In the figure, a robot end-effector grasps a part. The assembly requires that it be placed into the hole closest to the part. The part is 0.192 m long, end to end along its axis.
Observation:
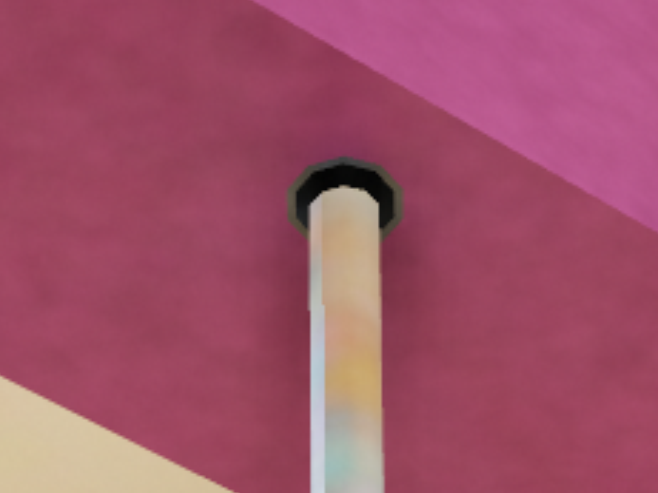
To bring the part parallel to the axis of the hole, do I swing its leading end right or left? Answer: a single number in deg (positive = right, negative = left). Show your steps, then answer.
Leading end at (344, 199)
30 mm back along its center line: (346, 450)
If it were straight, that would be at (344, 425)
The difference has a component of 2.7 px right
At about 11.81 px/mm, that's 2.7 / 11.81 = 0.2 mm
Its tail end leans asin(0.2 / 30) = 0° that way
=> 0
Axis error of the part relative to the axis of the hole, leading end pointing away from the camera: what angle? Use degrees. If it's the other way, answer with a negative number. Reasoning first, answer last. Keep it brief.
If it were straight, the part would be seen about 39° from end-on
It's seen about 45° from end-on
Its tail end leans 45 - 39 = 6° away from the camera, so its leading end points toward the camera
=> -6
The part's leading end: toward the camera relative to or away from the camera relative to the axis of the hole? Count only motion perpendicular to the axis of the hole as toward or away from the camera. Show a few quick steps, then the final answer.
Leading end at (344, 199), hole at (345, 204)
Gap along the axis ≈ 1.3 mm
Pushed straight in, it lands at (344, 190)
Its miss has a component of 14.1 px toward the camera
Scale that way ≈ 8.64 px/mm
Offset = 14.1 / 8.64 = 1.6 mm
=> toward
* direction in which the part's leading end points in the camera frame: [0.03, -0.81, 0.58]
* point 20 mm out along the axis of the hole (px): (345, 350)
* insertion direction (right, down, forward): [0.04, -0.75, 0.66]
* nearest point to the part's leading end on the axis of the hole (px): (345, 213)
